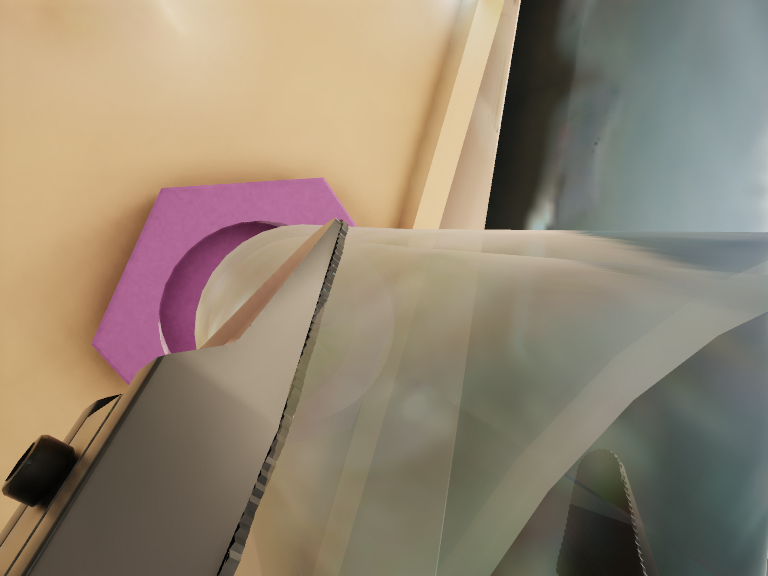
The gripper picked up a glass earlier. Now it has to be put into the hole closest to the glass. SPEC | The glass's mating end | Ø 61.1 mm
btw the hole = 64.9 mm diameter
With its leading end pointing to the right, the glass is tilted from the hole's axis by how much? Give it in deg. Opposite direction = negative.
-1
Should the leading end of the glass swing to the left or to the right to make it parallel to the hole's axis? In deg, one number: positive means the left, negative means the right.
-1
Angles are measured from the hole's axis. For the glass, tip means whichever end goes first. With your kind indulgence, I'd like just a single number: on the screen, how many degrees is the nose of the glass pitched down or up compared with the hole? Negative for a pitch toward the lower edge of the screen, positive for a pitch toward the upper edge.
+3°
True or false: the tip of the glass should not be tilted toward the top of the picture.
True
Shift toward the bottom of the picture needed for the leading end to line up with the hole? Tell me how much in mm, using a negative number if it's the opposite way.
1.0
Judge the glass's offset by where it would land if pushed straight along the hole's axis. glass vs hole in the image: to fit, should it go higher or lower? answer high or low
low
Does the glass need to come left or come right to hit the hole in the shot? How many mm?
Left, 6.8 mm
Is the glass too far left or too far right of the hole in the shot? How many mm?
Right, 6.8 mm
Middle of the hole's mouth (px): (263, 318)
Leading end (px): (301, 327)
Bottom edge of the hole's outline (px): (265, 413)
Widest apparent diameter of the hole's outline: 199 px
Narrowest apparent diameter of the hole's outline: 190 px
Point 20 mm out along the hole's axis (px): (274, 328)
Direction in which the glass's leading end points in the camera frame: [-0.37, -0.14, 0.92]
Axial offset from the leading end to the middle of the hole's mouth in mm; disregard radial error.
Can't tell exactly from nearly end-on: probably 10 to 31 mm. A look from the side would help.
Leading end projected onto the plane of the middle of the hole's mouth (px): (283, 314)
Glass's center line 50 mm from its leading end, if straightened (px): (355, 363)
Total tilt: 3°
